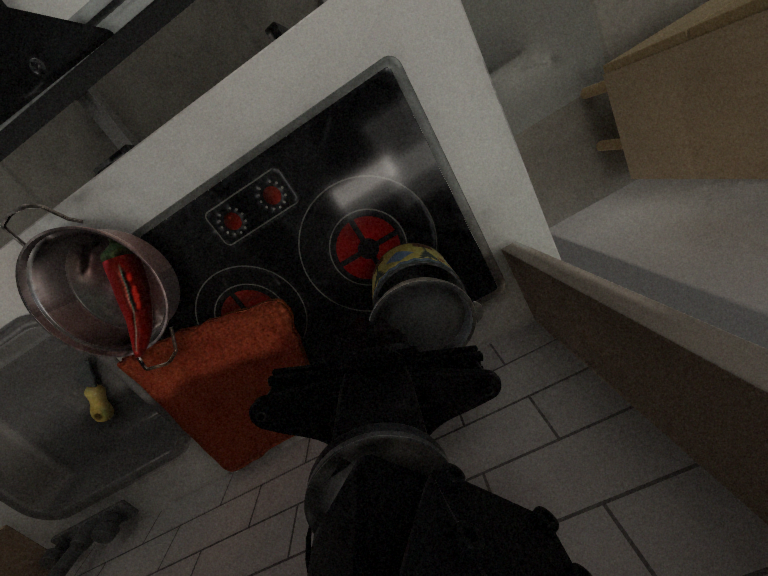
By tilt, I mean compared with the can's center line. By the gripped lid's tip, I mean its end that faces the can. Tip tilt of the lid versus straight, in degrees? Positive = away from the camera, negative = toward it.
-9°

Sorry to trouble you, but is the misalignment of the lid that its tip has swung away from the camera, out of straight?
No

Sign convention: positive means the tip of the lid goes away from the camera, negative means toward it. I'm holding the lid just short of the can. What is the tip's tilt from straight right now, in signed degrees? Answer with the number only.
-9

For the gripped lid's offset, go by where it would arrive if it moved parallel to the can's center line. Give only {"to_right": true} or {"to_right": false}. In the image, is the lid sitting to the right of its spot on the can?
{"to_right": false}
